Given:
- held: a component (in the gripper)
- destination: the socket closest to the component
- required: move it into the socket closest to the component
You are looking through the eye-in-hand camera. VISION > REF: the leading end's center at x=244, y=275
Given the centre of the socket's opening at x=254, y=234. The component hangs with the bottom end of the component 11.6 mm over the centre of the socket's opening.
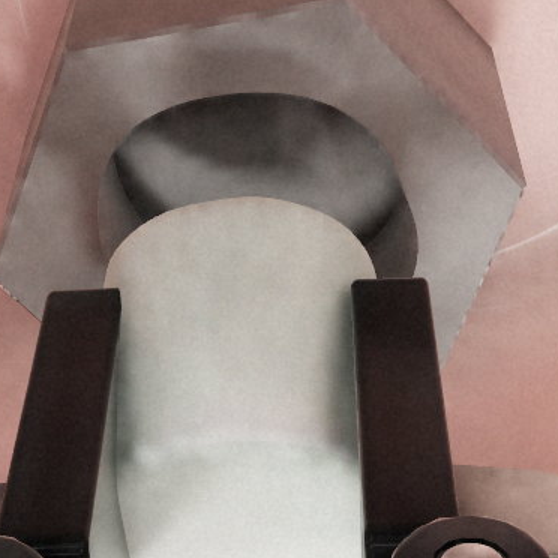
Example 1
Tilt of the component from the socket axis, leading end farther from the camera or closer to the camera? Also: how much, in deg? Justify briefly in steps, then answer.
If it were straight, the component would be seen about 34° from end-on
It's seen about 53° from end-on
Its back end leans 53 - 34 = 19° farther from the camera, so its leading end points closer to the camera
=> 19° closer

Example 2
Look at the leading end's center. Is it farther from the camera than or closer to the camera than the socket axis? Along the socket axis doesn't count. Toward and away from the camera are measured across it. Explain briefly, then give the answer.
Leading end at x=244, y=275, socket at x=254, y=234
Gap along the axis ≈ 11.6 mm
Pushed straight in, it lands at x=246, y=214
Its miss has a component of 19.4 px closer to the camera
Scale that way ≈ 7.94 px/mm
Offset = 19.4 / 7.94 = 2.4 mm
=> Closer

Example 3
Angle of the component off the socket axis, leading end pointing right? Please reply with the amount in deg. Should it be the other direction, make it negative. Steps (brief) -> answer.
Leading end at x=244, y=275
20 mm back along its center line: x=245, y=449
If it were straight, that would be at x=241, y=400
The difference has a component of 5.2 px right
At about 10.85 px/mm, that's 5.2 / 10.85 = 0.5 mm
Its back end leans asin(0.5 / 20) = 1° that way, so its leading end points left
=> -1

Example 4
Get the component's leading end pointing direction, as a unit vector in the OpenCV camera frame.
[-0.01, -0.66, 0.75]

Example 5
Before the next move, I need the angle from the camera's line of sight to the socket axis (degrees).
33
